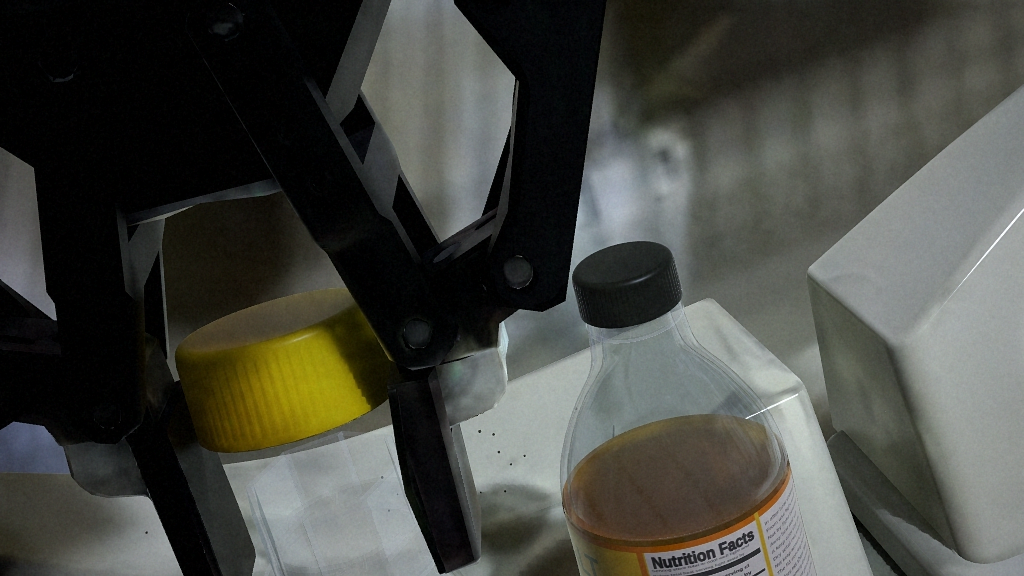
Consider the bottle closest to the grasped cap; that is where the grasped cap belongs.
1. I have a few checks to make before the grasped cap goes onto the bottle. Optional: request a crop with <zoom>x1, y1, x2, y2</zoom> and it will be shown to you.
<zoom>140, 166, 550, 576</zoom>
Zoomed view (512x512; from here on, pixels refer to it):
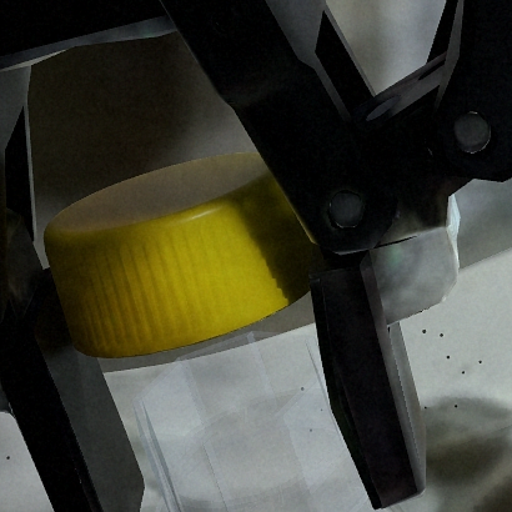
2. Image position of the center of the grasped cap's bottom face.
(198, 307)
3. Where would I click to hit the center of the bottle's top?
(228, 384)
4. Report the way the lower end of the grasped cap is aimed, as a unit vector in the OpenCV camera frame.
[0.25, 0.94, 0.22]
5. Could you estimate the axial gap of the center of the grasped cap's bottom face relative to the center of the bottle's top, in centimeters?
1.46 cm
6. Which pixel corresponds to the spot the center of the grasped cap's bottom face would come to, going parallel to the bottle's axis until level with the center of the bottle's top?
(230, 397)
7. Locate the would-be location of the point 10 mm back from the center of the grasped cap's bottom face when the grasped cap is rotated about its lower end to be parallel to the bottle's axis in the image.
(176, 243)
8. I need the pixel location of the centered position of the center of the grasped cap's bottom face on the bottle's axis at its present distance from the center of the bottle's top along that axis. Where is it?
(197, 295)
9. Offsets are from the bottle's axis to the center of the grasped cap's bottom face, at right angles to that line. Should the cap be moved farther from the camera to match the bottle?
Yes
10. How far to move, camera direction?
3.7 mm away from the camera.
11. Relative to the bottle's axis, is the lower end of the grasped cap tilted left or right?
left
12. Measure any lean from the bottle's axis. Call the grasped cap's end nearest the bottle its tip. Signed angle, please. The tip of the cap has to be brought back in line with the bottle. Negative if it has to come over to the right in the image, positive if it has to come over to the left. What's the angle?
-2°
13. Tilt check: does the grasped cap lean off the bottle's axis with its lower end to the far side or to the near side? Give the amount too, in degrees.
near side, 10°
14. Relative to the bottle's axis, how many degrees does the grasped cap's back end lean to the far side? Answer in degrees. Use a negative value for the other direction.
10
